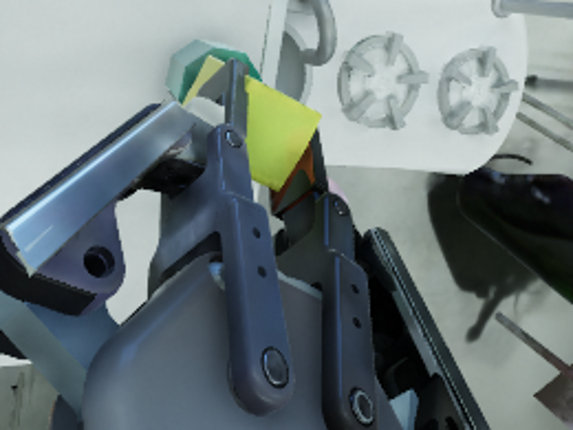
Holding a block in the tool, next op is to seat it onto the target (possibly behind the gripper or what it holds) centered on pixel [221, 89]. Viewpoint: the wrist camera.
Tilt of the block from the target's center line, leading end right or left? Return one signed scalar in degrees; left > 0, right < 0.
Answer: 0

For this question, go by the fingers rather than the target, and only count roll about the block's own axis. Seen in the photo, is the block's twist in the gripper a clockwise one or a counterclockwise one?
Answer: It's a counterclockwise twist.

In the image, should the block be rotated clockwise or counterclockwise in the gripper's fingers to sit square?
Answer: clockwise

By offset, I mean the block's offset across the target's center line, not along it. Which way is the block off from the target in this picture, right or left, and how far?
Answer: Left, 2.7 mm

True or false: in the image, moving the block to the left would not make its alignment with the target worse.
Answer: False
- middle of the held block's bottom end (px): [221, 100]
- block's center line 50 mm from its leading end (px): [258, 129]

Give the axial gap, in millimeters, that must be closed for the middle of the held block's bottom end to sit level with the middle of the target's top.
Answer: Unclear from this far: roughly 0 to 19 mm. A closer look would help.
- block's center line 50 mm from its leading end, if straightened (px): [258, 130]
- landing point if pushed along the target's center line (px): [216, 96]
